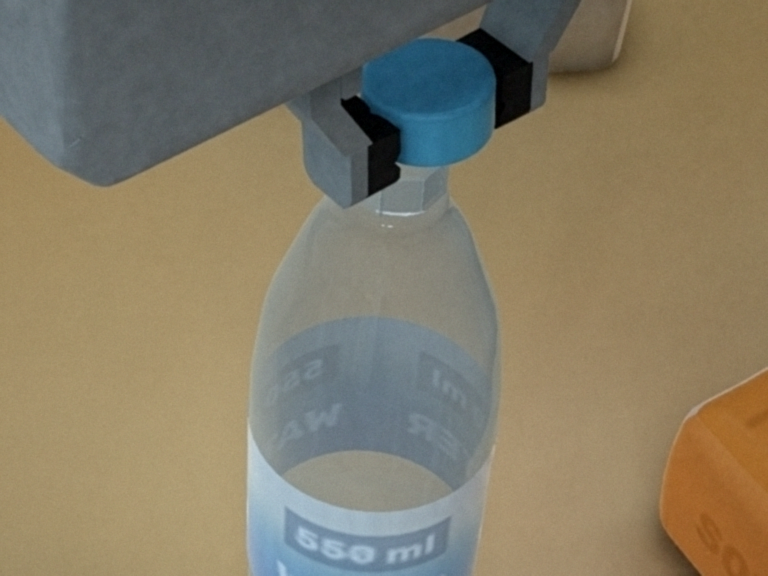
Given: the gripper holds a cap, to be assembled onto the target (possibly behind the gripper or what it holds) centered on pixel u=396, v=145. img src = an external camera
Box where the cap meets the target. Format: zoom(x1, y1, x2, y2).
zoom(230, 20, 530, 320)
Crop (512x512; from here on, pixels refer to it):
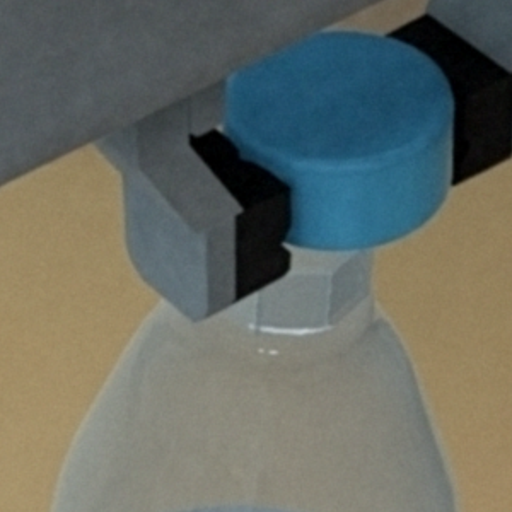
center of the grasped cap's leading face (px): [337, 183]
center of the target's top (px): [284, 214]
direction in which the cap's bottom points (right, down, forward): [0.02, 0.73, 0.68]
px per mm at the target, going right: 7.4
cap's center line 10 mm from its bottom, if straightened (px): [343, 128]
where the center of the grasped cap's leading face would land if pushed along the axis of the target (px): [335, 200]
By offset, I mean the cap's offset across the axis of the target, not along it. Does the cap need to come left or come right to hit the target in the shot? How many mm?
Left, 7 mm
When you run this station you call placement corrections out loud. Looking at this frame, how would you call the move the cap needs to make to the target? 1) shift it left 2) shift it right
1
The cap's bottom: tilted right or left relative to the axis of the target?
right
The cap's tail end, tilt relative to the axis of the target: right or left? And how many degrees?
5 degrees left
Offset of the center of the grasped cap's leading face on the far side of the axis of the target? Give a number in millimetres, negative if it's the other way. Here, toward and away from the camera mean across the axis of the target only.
4
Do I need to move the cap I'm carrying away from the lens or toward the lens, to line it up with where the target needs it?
I need to move it toward the lens.
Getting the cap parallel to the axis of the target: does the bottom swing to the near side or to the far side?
far side
